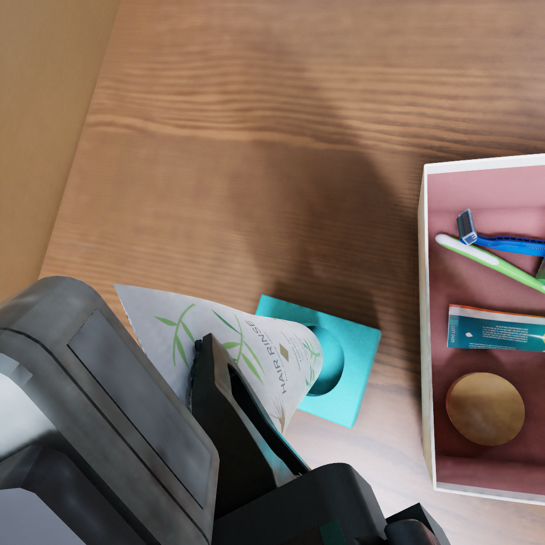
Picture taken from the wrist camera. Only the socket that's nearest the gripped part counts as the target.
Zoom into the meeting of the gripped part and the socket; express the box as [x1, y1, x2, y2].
[190, 240, 370, 420]
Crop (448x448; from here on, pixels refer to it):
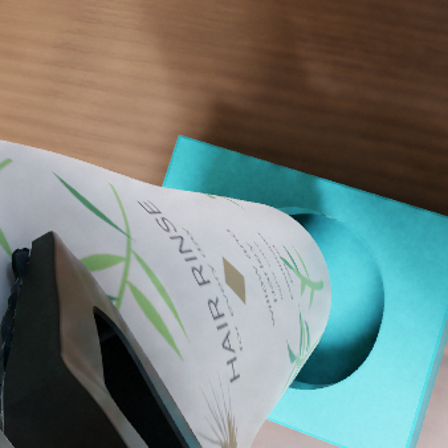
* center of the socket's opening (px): (297, 296)
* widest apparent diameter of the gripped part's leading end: 181 px
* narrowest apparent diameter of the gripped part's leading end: 173 px
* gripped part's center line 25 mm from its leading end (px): (225, 298)
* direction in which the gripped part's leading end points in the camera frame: [0.22, 0.12, 0.97]

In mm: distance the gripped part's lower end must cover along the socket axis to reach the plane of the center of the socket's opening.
Hard to tell from nearly end-on: about 0 to 30 mm. A look from the side would help.
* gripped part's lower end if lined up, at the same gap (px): (283, 296)
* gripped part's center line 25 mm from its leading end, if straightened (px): (220, 290)
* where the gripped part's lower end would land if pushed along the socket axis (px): (259, 292)

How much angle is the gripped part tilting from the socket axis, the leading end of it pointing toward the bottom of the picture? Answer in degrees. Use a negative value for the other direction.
-4.6

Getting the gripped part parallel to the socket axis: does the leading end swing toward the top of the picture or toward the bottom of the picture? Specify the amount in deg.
4.6° down

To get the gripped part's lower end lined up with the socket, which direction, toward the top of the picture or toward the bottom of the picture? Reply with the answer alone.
down

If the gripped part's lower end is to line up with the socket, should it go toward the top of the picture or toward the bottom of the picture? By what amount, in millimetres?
1.2 mm down

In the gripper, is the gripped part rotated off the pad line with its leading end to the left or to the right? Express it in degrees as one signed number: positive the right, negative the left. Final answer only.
+0.7

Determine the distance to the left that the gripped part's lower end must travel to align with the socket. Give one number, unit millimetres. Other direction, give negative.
-11.3

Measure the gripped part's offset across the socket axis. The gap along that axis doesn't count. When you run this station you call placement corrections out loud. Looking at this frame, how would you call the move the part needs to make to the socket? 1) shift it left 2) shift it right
2

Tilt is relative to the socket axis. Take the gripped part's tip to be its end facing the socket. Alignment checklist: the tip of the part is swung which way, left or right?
left

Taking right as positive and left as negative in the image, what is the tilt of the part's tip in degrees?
-2.5°
